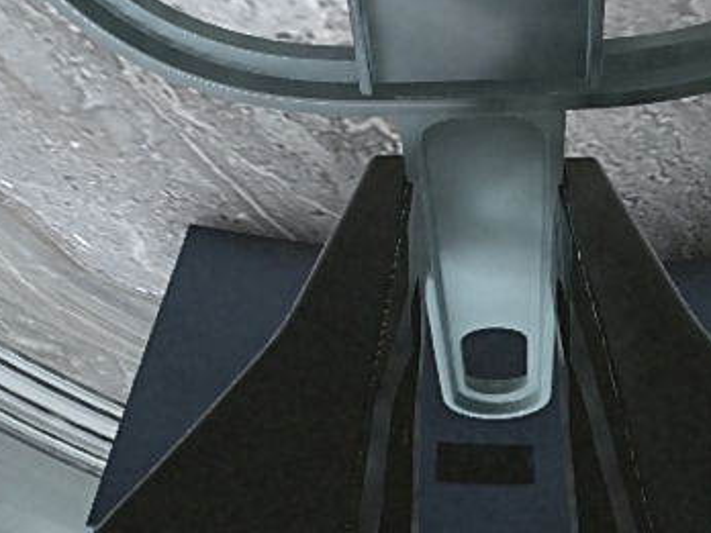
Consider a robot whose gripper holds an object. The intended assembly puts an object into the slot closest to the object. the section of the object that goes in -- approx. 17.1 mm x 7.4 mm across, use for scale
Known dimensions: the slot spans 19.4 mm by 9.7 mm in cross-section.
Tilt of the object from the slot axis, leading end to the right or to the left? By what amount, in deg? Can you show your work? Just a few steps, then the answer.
Leading end at (498, 401)
50 mm back along its center line: (484, 238)
If it were straight, that would be at (535, 230)
The difference has a component of 47.8 px to the left
At about 7.97 px/mm, that's 47.8 / 7.97 = 6.0 mm
Its tail end leans asin(6.0 / 50) = 7° that way, so its leading end points to the right
Answer: right, 7 deg
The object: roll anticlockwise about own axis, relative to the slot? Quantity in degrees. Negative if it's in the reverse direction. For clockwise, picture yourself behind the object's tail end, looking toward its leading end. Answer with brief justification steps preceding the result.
Across its leading end, its midline runs from (469, 402) to (527, 400)
Matched to the slot, that would run from (469, 401) to (527, 400)
So it's rolled about 1° anticlockwise
Answer: 1
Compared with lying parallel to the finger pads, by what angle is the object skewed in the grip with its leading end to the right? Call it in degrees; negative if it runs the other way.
1
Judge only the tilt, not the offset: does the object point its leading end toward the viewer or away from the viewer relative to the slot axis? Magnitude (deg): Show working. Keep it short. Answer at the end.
If it were straight, the object would be seen about 27° from end-on
It's seen about 25° from end-on
Its tail end leans 27 - 25 = 2° toward the viewer, so its leading end points away from the viewer
Answer: away, 2 deg
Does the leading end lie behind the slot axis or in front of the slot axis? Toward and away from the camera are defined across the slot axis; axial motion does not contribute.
in front
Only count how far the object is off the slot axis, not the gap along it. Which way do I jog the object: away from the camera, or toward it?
away
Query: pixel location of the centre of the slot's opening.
(485, 463)
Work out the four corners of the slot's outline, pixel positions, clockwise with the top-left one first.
(437, 441), (534, 444), (535, 484), (434, 481)
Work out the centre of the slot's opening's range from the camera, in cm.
18.4 cm
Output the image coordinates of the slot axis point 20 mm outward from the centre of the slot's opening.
(494, 425)
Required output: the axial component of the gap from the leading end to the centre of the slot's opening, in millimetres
34.3 mm
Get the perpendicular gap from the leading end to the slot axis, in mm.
1.9 mm
